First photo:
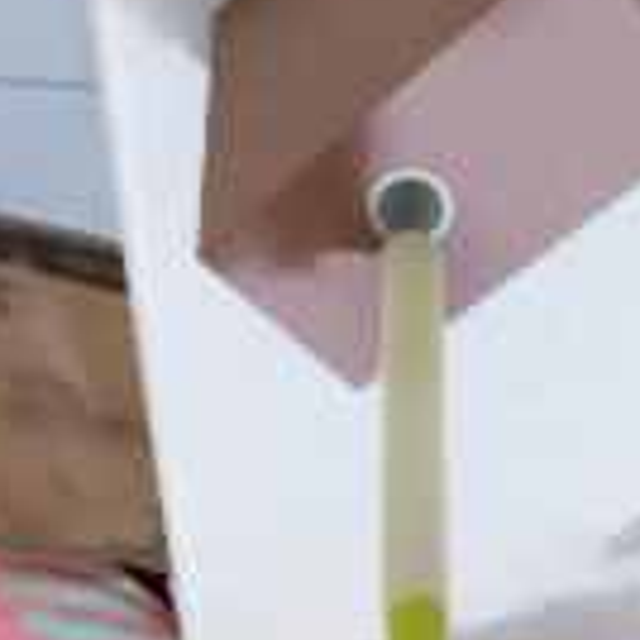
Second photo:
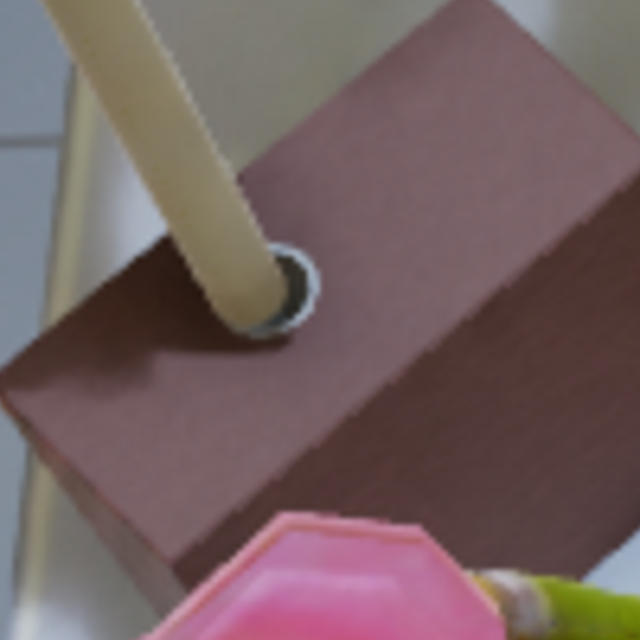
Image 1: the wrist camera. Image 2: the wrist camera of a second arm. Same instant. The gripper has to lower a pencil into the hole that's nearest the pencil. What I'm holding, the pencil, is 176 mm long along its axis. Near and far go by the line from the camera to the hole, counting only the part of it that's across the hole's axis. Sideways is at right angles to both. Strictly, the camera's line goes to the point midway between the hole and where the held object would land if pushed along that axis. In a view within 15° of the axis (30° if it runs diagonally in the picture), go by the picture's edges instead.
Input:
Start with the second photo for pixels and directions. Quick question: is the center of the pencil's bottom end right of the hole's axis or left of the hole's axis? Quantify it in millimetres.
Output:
left, 1.5 mm
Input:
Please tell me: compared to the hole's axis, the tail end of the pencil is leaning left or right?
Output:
right
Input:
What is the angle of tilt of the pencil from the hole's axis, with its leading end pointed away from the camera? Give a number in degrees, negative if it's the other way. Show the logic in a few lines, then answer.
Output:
If it were straight, the pencil would be seen about 37° from end-on
It's seen about 40° from end-on
Its tail end leans 40 - 37 = 3° away from the camera, so its leading end points towards the camera
Answer: -3
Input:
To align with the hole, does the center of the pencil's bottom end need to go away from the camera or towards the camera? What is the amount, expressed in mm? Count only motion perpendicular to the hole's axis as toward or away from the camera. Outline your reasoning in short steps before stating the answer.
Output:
The second photo: leading end at (254, 302), hole at (265, 291)
The first photo: leading end at (411, 249), hole at (410, 209)
Let g be the gap along the axis, d the offset away from the second photo's camera, and s the offset to the right in the second photo
s ≈ -1.5 mm
In the second photo it looks -0.4 mm out along the axis: 0.6 g + 0.8 d = -0.4
In the first photo it looks 4.5 mm out along the axis: 0.62 g - 0.67 d - 0.41 s = 4.5
Solving: g = 3.2 mm, d = -2.9 mm
Answer: away, 2.9 mm
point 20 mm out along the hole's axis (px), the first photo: (409, 324)
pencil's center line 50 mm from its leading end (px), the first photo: (415, 534)
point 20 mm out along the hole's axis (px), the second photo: (193, 176)
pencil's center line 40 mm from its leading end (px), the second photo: (109, 38)
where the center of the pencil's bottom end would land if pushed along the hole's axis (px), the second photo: (265, 320)
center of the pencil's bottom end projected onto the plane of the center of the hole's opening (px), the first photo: (411, 231)
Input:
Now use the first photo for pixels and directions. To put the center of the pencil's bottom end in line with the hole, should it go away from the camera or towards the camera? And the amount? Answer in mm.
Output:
towards, 3.3 mm
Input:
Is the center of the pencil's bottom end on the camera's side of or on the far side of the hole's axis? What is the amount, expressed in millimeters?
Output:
far side, 3.3 mm
